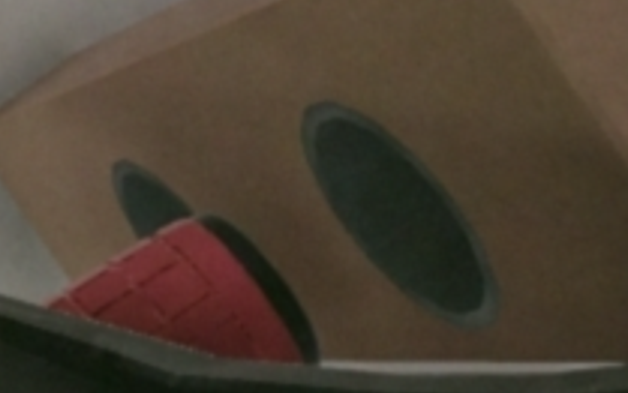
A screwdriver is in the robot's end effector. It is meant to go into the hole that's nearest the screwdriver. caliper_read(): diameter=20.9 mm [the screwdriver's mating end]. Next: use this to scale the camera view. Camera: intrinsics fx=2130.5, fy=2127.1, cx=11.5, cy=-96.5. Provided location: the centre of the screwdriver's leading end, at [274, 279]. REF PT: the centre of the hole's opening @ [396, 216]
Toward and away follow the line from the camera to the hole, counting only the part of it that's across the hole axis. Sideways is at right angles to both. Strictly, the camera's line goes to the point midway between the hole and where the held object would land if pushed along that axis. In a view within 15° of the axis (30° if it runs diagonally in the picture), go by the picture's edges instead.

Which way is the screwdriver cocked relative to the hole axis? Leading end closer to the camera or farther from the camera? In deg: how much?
7° closer
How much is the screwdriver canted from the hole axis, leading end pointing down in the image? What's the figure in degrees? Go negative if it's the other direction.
+2
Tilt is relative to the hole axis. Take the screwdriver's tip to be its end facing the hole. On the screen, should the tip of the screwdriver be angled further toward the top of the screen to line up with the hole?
Yes
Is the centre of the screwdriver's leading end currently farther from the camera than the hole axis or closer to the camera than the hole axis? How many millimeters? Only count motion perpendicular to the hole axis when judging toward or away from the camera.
3 mm farther
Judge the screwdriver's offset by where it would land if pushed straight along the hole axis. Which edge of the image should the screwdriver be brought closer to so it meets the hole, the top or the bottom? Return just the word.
bottom
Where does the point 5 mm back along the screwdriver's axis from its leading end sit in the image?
[232, 310]
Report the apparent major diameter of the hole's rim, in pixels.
244
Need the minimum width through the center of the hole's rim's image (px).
89
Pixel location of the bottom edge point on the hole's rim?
[475, 312]
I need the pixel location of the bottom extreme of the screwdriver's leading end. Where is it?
[331, 356]
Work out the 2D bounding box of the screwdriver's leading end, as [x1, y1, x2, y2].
[217, 202, 334, 356]
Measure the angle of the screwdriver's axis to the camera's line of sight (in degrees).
78
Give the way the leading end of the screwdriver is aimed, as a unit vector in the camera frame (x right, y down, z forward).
[0.81, -0.55, 0.20]
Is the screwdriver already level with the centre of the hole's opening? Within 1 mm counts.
No
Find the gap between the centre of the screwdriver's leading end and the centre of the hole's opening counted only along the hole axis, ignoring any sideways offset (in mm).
12
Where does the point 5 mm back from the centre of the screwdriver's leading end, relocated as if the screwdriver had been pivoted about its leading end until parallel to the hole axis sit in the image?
[234, 311]
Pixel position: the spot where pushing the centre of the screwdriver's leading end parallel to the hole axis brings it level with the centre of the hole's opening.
[371, 202]
